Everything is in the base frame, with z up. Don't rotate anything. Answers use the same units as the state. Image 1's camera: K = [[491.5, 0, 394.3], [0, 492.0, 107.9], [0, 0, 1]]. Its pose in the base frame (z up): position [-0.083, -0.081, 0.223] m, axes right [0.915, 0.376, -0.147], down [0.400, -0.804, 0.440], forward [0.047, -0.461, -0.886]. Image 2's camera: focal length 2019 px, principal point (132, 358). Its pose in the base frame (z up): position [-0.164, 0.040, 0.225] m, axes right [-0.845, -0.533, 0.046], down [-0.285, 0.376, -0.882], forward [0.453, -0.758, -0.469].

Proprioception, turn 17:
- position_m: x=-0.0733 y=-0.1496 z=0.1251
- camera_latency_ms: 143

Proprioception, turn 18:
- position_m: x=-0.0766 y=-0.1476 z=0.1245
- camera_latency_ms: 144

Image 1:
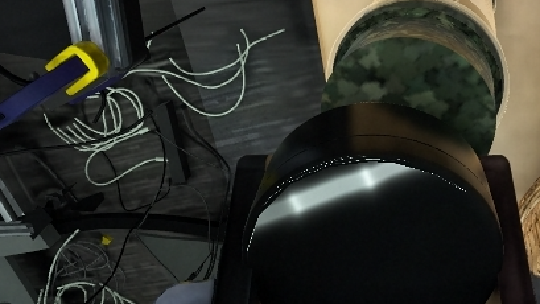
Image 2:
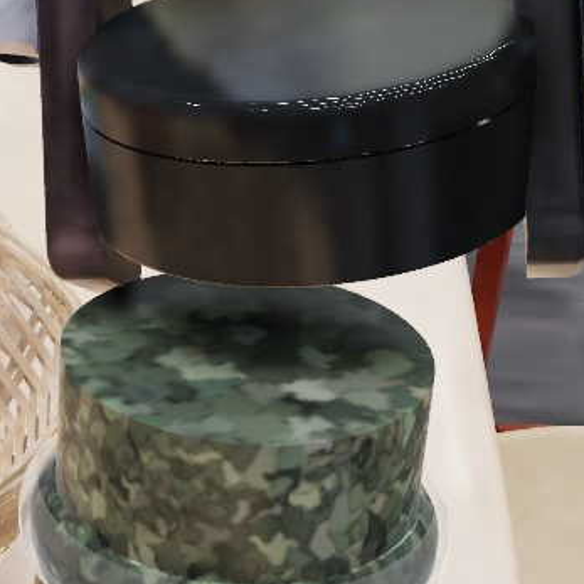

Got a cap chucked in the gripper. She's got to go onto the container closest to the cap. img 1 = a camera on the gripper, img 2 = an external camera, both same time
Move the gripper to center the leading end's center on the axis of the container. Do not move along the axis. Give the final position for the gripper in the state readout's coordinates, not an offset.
x=-0.0770 y=-0.1332 z=0.1245
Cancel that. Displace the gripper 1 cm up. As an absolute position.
x=-0.0766 y=-0.1476 z=0.1345
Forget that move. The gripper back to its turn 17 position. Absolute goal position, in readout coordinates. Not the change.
x=-0.0733 y=-0.1496 z=0.1251
